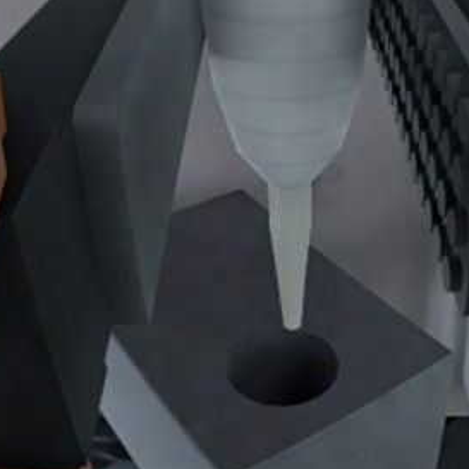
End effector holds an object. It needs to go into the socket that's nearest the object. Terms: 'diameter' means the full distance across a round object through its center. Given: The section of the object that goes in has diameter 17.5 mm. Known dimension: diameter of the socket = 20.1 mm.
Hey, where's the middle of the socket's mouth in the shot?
(282, 365)
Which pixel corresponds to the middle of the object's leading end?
(292, 324)
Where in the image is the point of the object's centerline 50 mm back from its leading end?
(287, 42)
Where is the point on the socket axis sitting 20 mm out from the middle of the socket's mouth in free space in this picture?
(279, 281)
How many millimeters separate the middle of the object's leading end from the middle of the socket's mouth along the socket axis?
10 mm
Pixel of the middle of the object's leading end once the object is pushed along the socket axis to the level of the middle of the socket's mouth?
(293, 365)
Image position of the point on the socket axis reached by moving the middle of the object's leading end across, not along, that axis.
(280, 324)
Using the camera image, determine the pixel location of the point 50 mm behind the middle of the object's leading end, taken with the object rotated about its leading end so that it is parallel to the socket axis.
(288, 54)
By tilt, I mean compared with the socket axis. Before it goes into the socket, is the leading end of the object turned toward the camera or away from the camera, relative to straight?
toward
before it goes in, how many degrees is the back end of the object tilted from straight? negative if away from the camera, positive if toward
-6°
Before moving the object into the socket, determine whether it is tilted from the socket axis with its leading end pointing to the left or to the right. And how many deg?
0°
